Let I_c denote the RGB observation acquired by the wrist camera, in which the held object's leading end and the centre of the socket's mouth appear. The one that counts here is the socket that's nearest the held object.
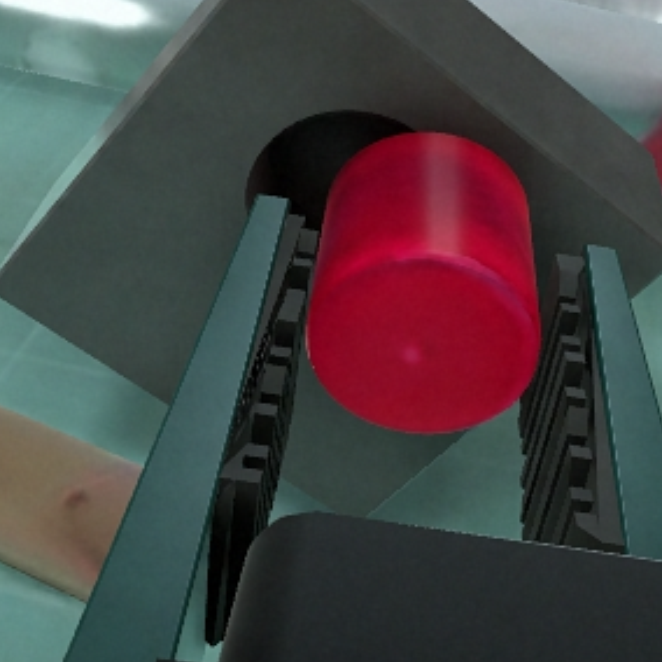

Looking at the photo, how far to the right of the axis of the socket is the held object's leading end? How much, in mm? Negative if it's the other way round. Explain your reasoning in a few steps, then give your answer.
Leading end at (426, 216), socket at (351, 204)
Gap along the axis ≈ 1.8 mm
Pushed straight in, it lands at (427, 209)
Its miss has a component of 76.3 px to the right
Scale that way ≈ 6.98 px/mm
Offset = 76.3 / 6.98 = 10.9 mm
So: 10.9
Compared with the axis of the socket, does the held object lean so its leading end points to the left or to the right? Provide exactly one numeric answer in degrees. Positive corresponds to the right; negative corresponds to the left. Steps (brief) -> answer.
Leading end at (426, 216)
20 mm back along its center line: (420, 307)
If it were straight, that would be at (419, 300)
The difference has a component of 2.1 px to the right
At about 7.89 px/mm, that's 2.1 / 7.89 = 0.3 mm
Its back end leans asin(0.3 / 20) = 1° that way, so its leading end points to the left
So: -1
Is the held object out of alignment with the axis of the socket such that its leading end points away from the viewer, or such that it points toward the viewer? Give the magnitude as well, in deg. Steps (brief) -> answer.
Leading end at (426, 216)
20 mm back along its center line: (420, 307)
If it were straight, that would be at (419, 300)
The difference has a component of 7.5 px away from the viewer
At about 6.41 px/mm, that's 7.5 / 6.41 = 1.2 mm
Its back end leans asin(1.2 / 20) = 3° that way, so its leading end points toward the viewer
So: toward, 3°
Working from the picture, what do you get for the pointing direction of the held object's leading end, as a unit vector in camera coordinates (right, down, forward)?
[0.05, -0.54, 0.84]
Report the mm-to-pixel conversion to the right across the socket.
7.0
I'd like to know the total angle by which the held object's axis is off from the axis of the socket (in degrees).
3°
